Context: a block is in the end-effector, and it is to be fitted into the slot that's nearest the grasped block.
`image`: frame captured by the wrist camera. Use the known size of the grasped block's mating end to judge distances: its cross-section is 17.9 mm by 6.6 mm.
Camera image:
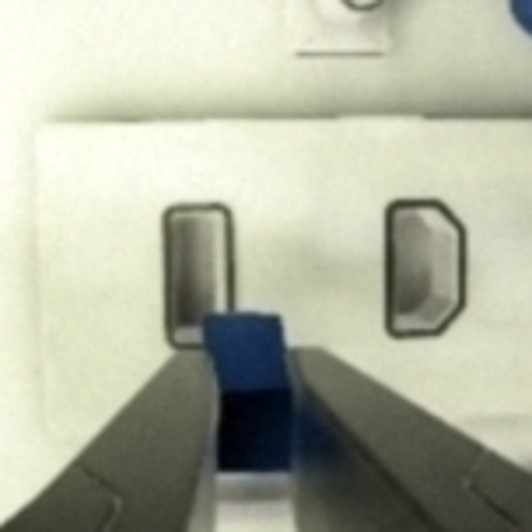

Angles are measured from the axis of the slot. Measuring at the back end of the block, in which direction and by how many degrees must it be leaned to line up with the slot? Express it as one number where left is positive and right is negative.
-3°
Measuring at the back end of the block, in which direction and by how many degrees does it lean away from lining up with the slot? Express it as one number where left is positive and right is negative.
+3°
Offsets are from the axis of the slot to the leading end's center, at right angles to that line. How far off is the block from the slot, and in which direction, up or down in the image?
11.0 mm down
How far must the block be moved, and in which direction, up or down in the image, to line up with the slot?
11.0 mm up
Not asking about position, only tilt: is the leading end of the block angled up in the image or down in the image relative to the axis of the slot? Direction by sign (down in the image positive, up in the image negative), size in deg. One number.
-1
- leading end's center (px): [235, 377]
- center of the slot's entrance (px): [199, 277]
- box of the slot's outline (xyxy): [173, 214, 224, 339]
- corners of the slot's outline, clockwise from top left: [173, 216], [221, 214], [224, 338], [176, 339]
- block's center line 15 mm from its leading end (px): [244, 406]
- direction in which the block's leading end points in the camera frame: [0.02, -0.14, 0.99]
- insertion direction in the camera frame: [-0.03, -0.12, 0.99]
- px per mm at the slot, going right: 6.4
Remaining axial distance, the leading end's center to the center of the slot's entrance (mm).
Can't tell exactly from nearly end-on: about 12 to 28 mm. A side view would settle it.
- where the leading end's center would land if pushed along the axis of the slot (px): [218, 346]
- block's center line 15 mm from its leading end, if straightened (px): [250, 403]
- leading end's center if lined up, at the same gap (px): [212, 296]
